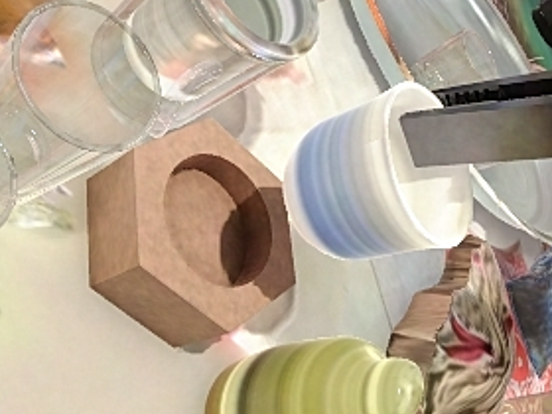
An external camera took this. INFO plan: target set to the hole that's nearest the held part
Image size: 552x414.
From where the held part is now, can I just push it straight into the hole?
No. Swing the held part's back end 5 degrees up in the image, pivoting on its leading end. Move the held part 8.7 mm up in the image and 9.9 mm towards the camera. Then slide it straight in.
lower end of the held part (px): x=314, y=199
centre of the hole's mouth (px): x=220, y=219
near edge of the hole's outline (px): x=171, y=240
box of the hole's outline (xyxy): [163, 153, 271, 287]
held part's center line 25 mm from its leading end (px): x=362, y=184
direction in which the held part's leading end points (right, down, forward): [-0.67, 0.23, 0.70]
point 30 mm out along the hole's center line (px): x=266, y=197
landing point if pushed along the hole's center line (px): x=242, y=230
